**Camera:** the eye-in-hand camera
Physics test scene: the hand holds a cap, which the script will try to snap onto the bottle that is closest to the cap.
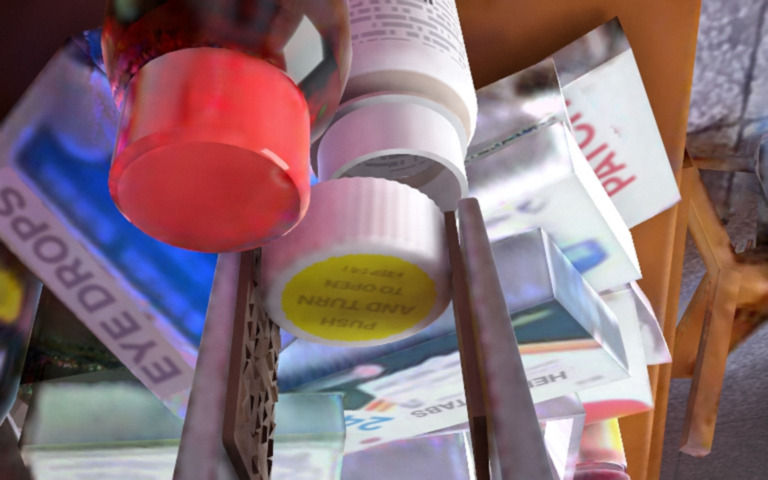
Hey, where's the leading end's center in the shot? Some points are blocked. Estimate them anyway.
[355, 239]
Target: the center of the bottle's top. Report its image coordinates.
[394, 200]
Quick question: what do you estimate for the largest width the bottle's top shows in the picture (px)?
149 px
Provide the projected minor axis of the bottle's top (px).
96 px
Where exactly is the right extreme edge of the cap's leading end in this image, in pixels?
[447, 231]
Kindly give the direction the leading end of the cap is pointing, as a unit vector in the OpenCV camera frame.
[-0.07, -0.79, 0.62]
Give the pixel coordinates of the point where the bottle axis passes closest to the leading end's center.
[398, 230]
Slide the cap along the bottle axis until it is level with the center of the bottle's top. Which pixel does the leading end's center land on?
[352, 209]
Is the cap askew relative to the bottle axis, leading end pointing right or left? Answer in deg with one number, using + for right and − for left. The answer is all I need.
1
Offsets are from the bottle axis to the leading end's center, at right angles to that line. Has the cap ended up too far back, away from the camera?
Yes
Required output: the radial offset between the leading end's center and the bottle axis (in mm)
8.9 mm
